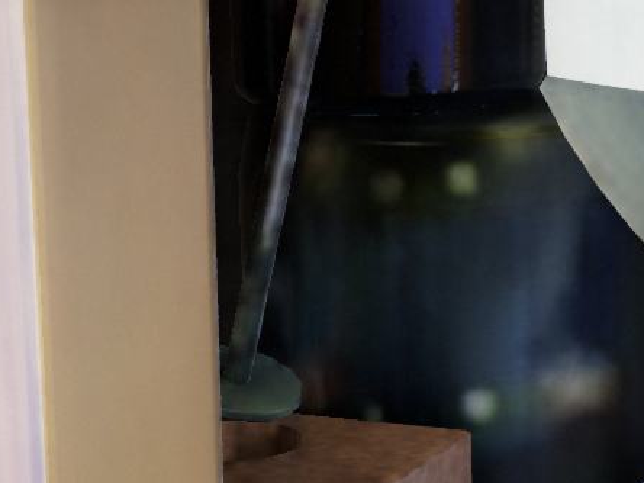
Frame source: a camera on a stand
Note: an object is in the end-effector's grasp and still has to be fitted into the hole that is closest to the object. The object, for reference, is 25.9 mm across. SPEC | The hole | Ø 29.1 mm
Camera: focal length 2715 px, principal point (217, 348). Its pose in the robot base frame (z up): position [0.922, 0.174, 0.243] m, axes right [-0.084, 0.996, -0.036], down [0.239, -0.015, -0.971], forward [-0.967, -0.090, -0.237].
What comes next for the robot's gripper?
Swing the object's back end 12.0 degrees left and 14.8 degrees away from the camera, pivoting on its leading end. Shift the object 1.7 mm left and 1.3 mm towards the camera. Then push it straight in.

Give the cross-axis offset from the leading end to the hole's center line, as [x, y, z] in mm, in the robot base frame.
[1.4, -1.6, 0.0]

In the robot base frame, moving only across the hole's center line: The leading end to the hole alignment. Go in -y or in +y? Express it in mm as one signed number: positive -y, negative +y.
+1.6

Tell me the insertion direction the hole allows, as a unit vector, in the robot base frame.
[0.00, 0.00, -1.00]

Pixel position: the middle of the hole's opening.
(227, 440)

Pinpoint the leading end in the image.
(234, 387)

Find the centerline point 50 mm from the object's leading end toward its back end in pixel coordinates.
(283, 151)

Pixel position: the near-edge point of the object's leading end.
(232, 420)

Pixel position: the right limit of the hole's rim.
(303, 437)

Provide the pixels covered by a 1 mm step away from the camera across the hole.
1.4

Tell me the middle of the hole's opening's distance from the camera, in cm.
52.0 cm

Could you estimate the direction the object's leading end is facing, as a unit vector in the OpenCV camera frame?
[-0.17, 0.87, 0.47]

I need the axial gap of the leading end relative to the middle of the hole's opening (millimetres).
10.1 mm

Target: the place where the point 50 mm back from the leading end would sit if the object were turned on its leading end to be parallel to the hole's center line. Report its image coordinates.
(225, 128)

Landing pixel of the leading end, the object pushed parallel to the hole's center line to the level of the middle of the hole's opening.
(236, 438)
